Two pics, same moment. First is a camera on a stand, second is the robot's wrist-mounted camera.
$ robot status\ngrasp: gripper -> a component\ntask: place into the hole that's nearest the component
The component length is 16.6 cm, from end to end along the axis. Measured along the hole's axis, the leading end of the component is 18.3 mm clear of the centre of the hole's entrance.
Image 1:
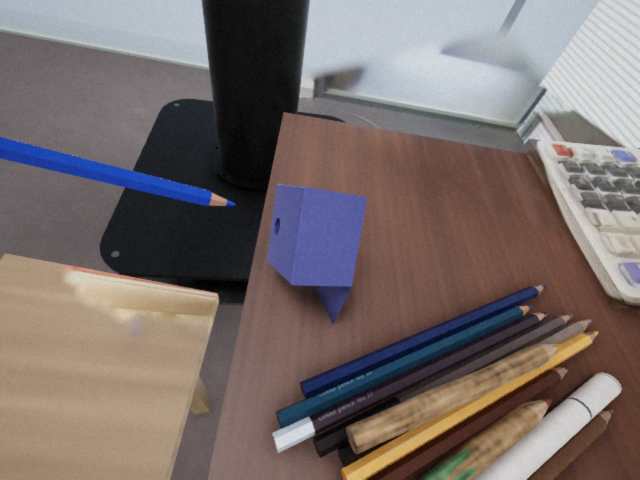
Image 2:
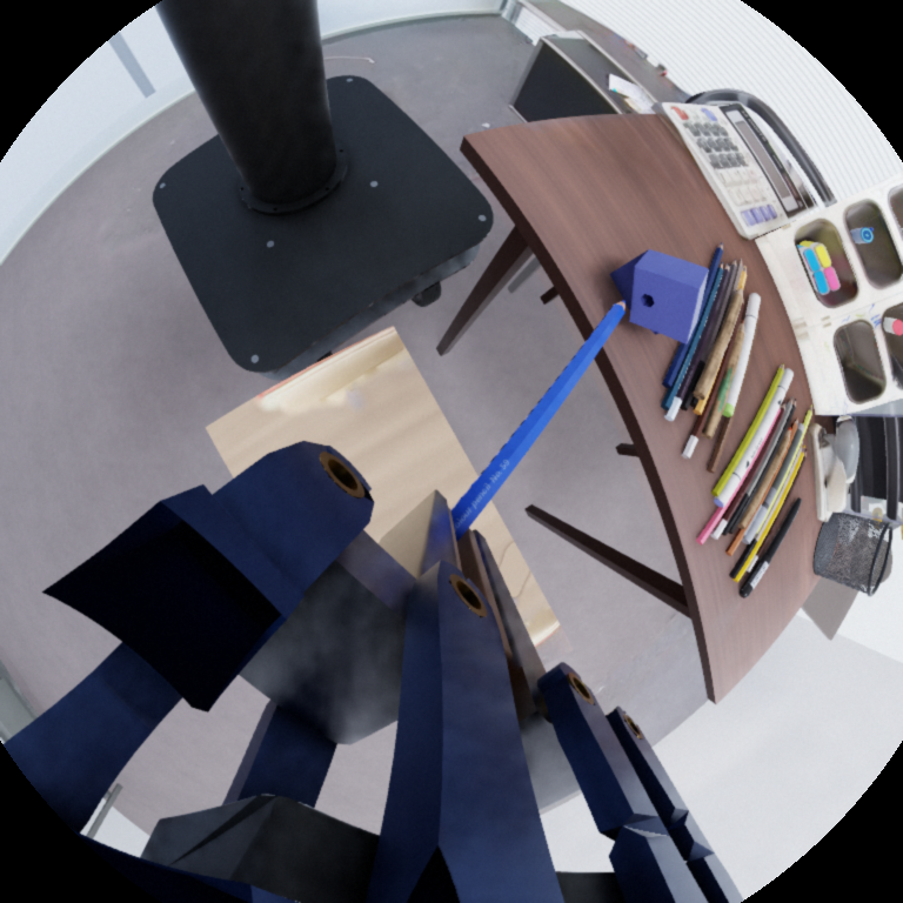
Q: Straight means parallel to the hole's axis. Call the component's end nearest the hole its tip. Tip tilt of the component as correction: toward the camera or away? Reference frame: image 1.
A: As correction, the tip should be tilted 6° toward the camera.

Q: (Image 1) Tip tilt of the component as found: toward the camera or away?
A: As found, the tip is tilted 6° away from the camera.

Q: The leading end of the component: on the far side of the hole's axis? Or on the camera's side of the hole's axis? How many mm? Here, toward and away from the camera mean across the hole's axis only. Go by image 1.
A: Far side, 6.7 mm

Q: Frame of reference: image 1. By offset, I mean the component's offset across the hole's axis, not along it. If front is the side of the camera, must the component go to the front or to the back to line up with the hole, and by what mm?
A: To the front, 6.7 mm.

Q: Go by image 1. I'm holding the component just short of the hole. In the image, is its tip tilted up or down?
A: Down

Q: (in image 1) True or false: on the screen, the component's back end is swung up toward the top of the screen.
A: True

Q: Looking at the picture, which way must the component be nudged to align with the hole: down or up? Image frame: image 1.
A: Down
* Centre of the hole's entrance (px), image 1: (277, 226)
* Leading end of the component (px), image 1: (234, 204)
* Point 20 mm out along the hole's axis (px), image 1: (231, 221)
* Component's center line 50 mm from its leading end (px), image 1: (100, 172)
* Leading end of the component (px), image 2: (624, 301)
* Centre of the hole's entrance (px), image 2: (647, 300)
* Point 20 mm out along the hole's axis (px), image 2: (635, 318)
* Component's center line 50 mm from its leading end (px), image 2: (591, 347)
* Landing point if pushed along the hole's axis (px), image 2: (636, 286)
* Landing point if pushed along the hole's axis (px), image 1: (274, 209)

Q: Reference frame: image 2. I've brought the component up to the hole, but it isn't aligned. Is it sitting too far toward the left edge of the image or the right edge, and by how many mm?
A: The left edge, 9.5 mm

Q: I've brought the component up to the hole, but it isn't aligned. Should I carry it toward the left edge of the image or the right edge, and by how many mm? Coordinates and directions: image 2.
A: The right edge, 9.5 mm
